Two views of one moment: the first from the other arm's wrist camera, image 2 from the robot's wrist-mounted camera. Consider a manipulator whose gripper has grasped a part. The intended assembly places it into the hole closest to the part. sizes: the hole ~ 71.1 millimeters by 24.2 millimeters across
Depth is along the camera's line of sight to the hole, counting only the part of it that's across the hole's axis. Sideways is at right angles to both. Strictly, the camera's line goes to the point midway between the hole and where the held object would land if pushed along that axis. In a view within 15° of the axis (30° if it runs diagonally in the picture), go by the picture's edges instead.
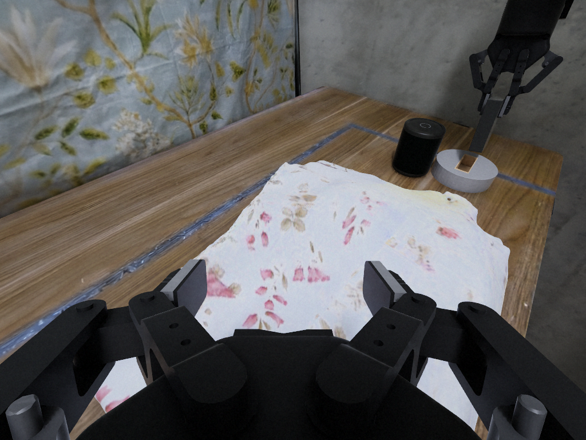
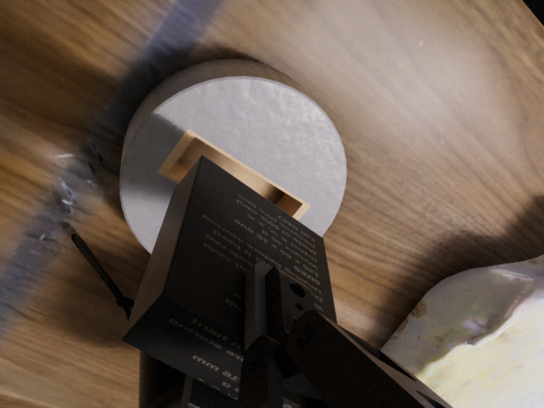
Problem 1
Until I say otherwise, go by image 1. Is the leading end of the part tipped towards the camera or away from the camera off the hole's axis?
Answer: towards
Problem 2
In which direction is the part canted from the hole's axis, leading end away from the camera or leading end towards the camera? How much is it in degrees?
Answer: towards, 10°
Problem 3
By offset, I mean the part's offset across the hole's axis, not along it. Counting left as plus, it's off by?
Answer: -5.1 mm
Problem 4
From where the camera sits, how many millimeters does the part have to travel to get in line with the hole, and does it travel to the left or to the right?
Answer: 5.1 mm, to the left
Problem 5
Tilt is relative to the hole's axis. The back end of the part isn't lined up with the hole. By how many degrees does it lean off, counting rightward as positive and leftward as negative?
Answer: -7°
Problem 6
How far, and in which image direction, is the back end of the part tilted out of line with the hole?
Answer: 7° to the left
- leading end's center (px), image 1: [477, 147]
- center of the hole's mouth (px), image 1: [466, 163]
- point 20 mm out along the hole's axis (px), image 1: [471, 154]
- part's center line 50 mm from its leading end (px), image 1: [488, 122]
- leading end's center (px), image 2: [250, 214]
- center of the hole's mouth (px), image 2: [238, 189]
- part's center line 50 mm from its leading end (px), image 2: [246, 284]
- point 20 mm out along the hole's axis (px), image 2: [244, 208]
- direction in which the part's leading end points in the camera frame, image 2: [0.00, -0.50, 0.87]
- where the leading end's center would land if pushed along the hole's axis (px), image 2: [238, 179]
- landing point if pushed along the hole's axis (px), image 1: [469, 163]
